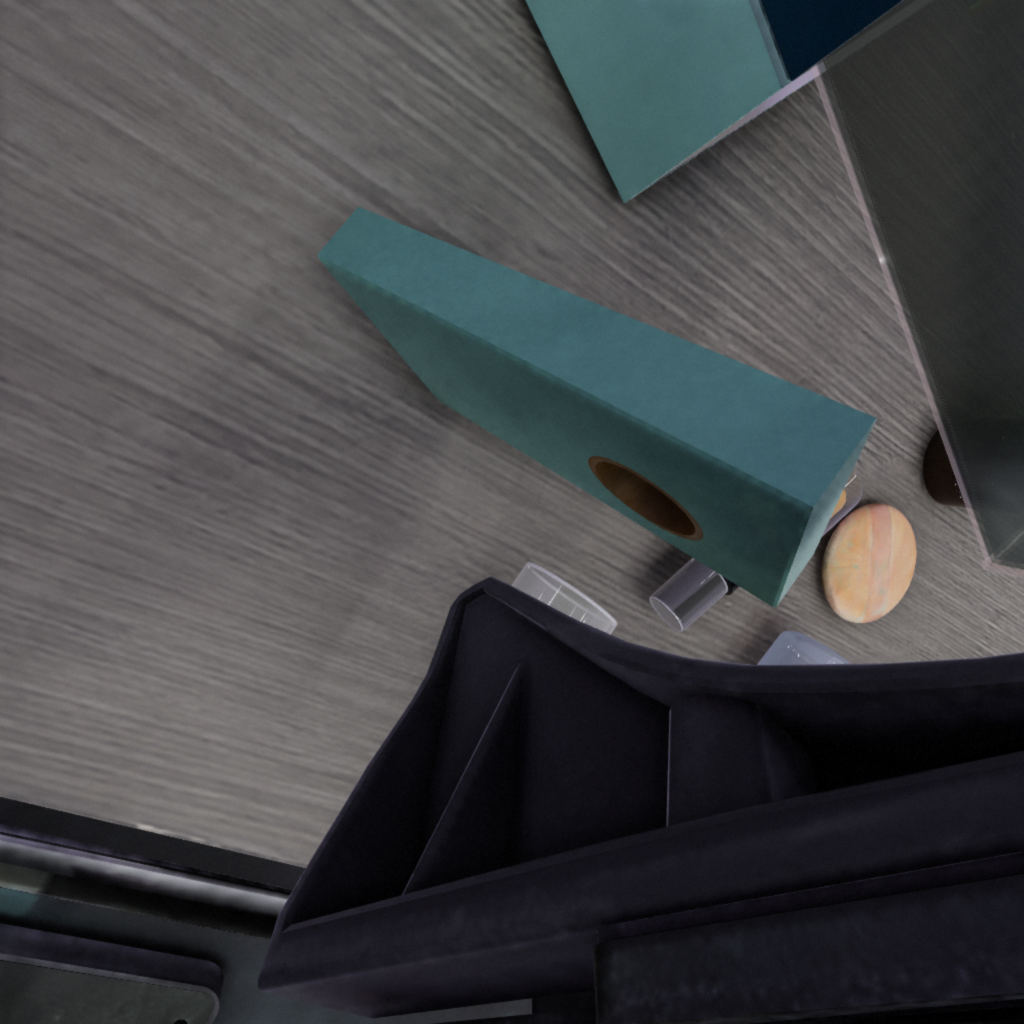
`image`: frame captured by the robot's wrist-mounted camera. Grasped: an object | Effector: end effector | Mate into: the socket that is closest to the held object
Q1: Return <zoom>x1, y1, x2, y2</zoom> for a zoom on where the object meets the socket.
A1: <zoom>470, 440, 710, 680</zoom>
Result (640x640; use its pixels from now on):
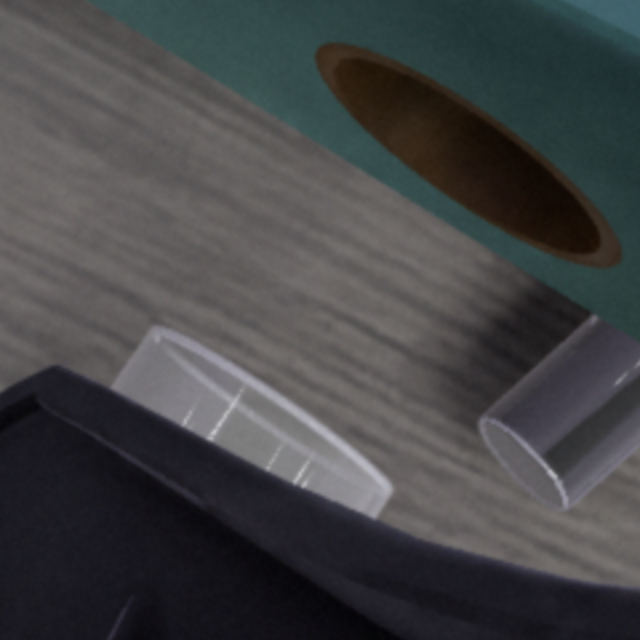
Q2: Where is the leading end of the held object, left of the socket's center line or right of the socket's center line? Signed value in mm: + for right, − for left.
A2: -0.3
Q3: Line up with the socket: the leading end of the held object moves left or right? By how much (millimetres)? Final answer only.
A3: right, 0.3 mm
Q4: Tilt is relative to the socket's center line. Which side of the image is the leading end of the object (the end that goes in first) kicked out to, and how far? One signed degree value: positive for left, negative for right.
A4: 3°
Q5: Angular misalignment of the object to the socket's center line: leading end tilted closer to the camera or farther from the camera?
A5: farther
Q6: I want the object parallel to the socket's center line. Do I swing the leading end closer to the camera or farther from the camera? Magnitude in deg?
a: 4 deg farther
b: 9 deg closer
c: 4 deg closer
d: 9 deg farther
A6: c
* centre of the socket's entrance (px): (462, 157)
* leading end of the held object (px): (271, 406)
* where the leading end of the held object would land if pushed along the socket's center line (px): (456, 159)
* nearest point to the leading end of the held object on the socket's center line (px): (274, 408)
